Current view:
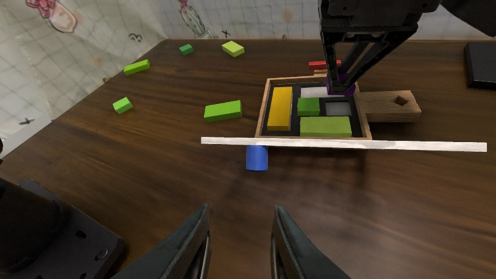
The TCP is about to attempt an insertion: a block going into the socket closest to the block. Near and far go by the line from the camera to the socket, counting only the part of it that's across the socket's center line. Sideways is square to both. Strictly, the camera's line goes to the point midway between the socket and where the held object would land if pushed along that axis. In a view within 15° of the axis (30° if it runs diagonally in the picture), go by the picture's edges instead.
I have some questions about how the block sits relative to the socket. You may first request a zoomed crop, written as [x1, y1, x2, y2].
[280, 60, 380, 160]
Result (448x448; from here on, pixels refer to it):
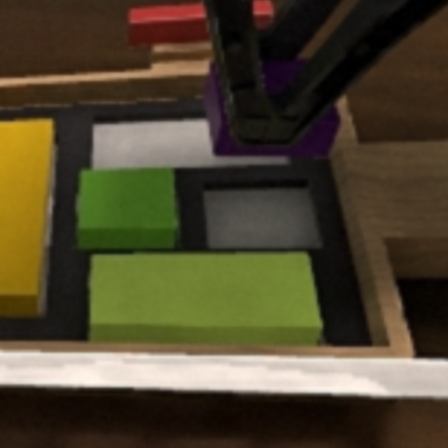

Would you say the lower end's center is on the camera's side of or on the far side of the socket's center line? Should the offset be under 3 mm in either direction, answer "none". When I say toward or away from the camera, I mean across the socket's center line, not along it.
Camera's side

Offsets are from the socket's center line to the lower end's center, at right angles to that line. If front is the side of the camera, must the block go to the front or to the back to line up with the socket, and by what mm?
To the back, 7 mm.

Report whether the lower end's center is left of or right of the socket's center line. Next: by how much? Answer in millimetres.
4 mm left

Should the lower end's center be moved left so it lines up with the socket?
No

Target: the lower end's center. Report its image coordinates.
[262, 125]

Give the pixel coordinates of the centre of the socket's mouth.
[259, 212]

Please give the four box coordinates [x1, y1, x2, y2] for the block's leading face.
[202, 93, 328, 158]

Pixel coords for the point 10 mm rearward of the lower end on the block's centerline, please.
[272, 92]

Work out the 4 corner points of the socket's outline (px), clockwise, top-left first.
[202, 181], [309, 178], [323, 247], [208, 248]

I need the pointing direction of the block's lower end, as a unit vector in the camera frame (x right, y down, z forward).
[0.11, 0.63, 0.77]

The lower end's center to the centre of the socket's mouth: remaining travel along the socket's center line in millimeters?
35 mm

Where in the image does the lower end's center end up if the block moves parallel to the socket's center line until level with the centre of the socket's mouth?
[243, 226]

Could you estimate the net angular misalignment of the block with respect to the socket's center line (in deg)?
5
